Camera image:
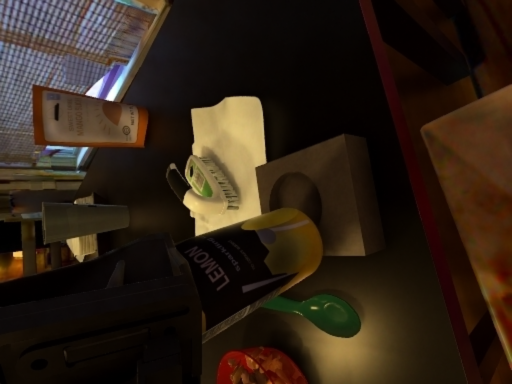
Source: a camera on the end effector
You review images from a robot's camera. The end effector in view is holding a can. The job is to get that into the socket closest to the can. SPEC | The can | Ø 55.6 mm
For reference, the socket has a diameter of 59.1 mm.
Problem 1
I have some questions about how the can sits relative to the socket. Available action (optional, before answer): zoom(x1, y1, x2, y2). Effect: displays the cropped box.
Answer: zoom(190, 94, 480, 384)
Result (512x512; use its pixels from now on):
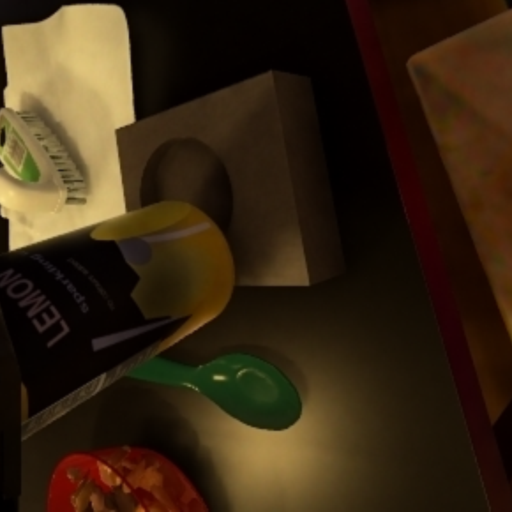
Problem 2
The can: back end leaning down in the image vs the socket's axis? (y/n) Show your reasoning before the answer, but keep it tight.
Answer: Leading end at [192, 255]
50 mm back along its center line: [112, 292]
If it were straight, that would be at [107, 273]
The difference has a component of 20.0 px down in the image
At about 2.61 px/mm, that's 20.0 / 2.61 = 7.7 mm
Its back end leans asin(7.7 / 50) = 9° that way, so its leading end points up in the image
So: yes
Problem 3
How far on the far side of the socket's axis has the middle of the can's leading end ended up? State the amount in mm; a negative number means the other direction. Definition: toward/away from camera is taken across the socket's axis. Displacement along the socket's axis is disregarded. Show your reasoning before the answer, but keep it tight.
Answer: Leading end at [192, 255], socket at [182, 198]
Gap along the axis ≈ 4.5 mm
Pushed straight in, it lands at [198, 254]
Its miss has a component of 7.1 px closer to the camera
Scale that way ≈ 1.59 px/mm
Offset = 7.1 / 1.59 = 4.5 mm
So: -4.5
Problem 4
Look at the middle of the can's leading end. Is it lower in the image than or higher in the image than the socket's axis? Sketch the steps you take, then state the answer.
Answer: Leading end at [192, 255], socket at [182, 198]
Gap along the axis ≈ 4.5 mm
Pushed straight in, it lands at [198, 254]
Its miss has a component of 57.7 px down in the image
Scale that way ≈ 2.13 px/mm
Offset = 57.7 / 2.13 = 27.1 mm
So: lower
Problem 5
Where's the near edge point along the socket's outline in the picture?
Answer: [231, 187]
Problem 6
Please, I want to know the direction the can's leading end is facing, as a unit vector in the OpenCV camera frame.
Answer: [0.72, -0.18, 0.67]
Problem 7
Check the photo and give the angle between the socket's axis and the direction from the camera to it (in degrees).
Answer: 42
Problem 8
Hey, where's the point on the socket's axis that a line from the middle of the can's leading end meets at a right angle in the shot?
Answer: [175, 198]
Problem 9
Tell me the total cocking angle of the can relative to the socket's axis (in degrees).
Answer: 9
